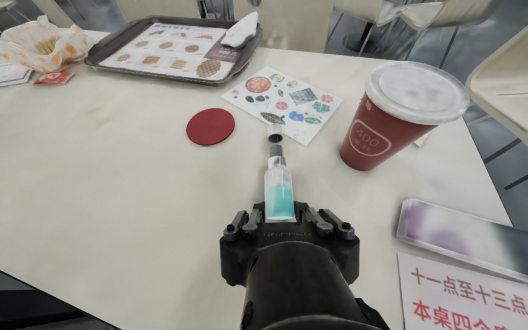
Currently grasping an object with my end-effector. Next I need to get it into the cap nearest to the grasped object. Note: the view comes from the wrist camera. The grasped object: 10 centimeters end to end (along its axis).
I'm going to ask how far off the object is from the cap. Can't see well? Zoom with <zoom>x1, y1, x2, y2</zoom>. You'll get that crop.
<zoom>210, 100, 310, 200</zoom>
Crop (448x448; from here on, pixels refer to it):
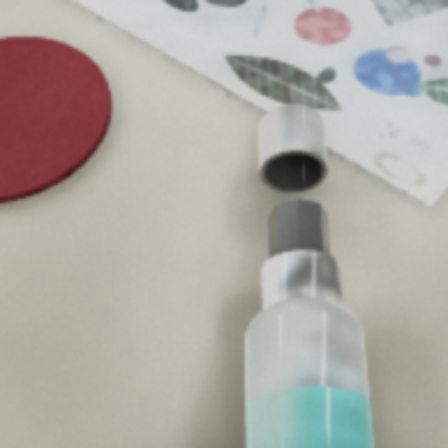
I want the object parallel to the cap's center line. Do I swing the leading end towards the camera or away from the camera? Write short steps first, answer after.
Leading end at [297, 215]
50 mm back along its center line: [305, 357]
If it were straight, that would be at [305, 352]
The difference has a component of 5.6 px away from the camera
At about 1.37 px/mm, that's 5.6 / 1.37 = 4.1 mm
Its rear end leans asin(4.1 / 50) = 5° that way, so its leading end points towards the camera
So: away
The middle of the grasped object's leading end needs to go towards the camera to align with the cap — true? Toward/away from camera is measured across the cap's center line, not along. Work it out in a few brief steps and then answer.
Leading end at [297, 215], cap at [293, 172]
Gap along the axis ≈ 28.2 mm
Pushed straight in, it lands at [294, 149]
Its miss has a component of 23.2 px towards the camera
Scale that way ≈ 1.79 px/mm
Offset = 23.2 / 1.79 = 13.0 mm
So: no
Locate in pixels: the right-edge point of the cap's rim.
[323, 170]
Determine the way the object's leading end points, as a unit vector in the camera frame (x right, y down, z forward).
[-0.01, -0.91, 0.42]
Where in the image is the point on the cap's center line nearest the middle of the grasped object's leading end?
[297, 236]
